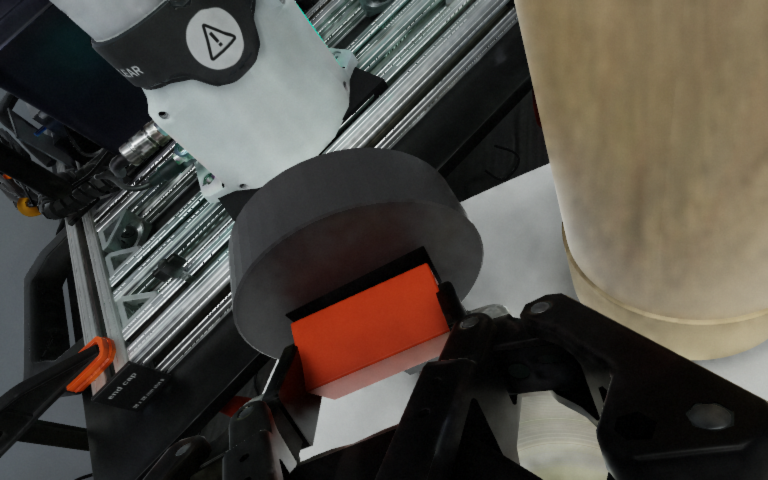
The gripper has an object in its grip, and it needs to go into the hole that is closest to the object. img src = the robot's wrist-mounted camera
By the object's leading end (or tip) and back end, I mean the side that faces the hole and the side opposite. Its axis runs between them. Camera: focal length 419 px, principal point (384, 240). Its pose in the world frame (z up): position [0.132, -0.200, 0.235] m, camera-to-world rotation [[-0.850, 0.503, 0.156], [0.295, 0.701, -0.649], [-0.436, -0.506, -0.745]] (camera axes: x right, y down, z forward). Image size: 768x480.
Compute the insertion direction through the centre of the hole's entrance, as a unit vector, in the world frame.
[0.00, -1.00, 0.00]

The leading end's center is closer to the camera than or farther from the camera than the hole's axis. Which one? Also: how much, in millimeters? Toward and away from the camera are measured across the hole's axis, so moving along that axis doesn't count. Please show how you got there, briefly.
Leading end at (368, 303), hole at (367, 297)
Gap along the axis ≈ 4.4 mm
Pushed straight in, it lands at (365, 295)
Its miss has a component of 3.0 px closer to the camera
Scale that way ≈ 1.34 px/mm
Offset = 3.0 / 1.34 = 2.2 mm
=> Closer, 2.2 mm

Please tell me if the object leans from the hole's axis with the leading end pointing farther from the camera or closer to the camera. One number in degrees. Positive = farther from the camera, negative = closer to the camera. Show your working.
If it were straight, the object would be seen about 57° from end-on
It's seen about 66° from end-on
Its back end leans 66 - 57 = 9° farther from the camera, so its leading end points closer to the camera
=> -9

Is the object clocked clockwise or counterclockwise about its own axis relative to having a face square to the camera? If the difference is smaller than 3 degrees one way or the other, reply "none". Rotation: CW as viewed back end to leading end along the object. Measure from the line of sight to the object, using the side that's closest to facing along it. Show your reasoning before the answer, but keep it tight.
Across its leading end, its midline runs from (305, 331) to (433, 274)
Square to the camera, that would run from (299, 326) to (435, 280)
So it's rolled about 13° counterclockwise
=> Counterclockwise

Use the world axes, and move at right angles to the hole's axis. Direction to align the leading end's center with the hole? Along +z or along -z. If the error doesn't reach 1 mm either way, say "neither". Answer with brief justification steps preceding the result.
Move right ≈ 0.4 mm, along [-0.95, 0.00, -0.31]
Move farther from the camera ≈ 2.2 mm, along [0.31, 0.00, -0.95]
z: 0.4 × -0.31 + 2.2 × -0.95 = -2.2 mm
=> -z

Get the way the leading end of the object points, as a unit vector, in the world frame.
[-0.06, -0.99, 0.16]
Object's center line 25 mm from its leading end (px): (387, 360)
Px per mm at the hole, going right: 2.4
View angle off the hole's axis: 56 degrees
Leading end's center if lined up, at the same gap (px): (370, 305)
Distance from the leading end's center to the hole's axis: 2.3 mm
